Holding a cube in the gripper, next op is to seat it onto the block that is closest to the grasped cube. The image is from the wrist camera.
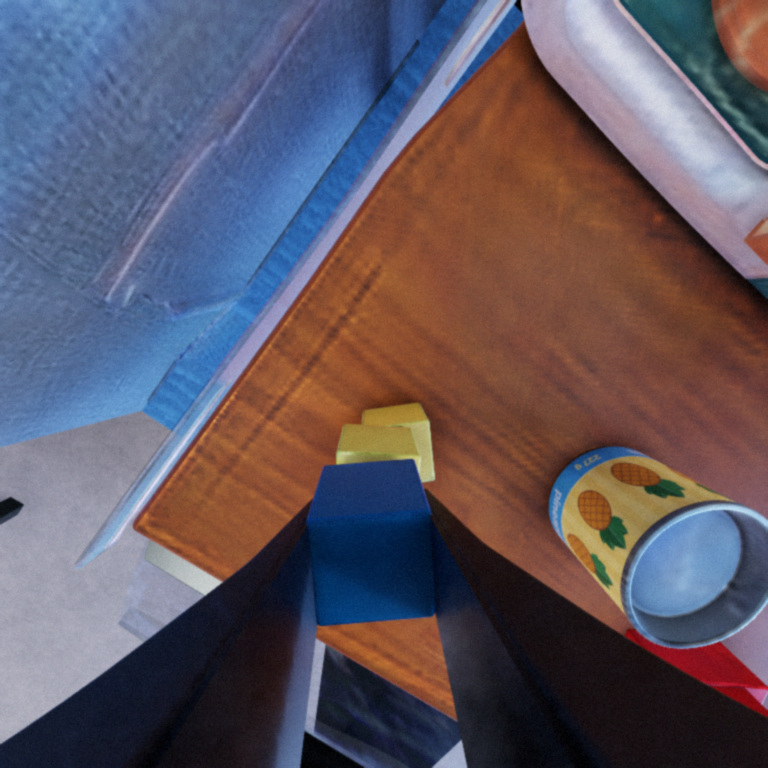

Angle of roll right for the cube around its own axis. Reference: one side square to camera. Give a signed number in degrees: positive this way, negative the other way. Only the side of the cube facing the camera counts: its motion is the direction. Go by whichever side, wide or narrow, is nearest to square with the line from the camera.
-3

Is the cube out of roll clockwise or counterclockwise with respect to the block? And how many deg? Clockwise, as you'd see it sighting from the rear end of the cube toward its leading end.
counterclockwise, 6 deg

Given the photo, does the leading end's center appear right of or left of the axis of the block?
left

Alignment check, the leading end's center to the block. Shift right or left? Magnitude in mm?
right, 1.8 mm

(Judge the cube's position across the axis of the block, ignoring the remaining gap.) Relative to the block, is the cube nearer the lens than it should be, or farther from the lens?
Nearer

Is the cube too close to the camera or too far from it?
Too close

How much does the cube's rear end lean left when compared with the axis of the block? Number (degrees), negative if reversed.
0
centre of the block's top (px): (377, 494)
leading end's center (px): (372, 504)
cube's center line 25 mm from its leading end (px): (372, 559)
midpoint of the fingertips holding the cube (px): (367, 502)
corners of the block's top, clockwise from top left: (335, 451), (421, 453), (415, 534), (334, 533)
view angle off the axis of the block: 31 deg
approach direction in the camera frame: [-0.04, -0.21, 0.98]
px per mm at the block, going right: 2.9
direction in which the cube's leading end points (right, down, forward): [-0.04, -0.20, 0.98]
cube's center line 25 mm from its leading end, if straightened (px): (372, 561)
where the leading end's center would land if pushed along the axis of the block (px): (371, 489)
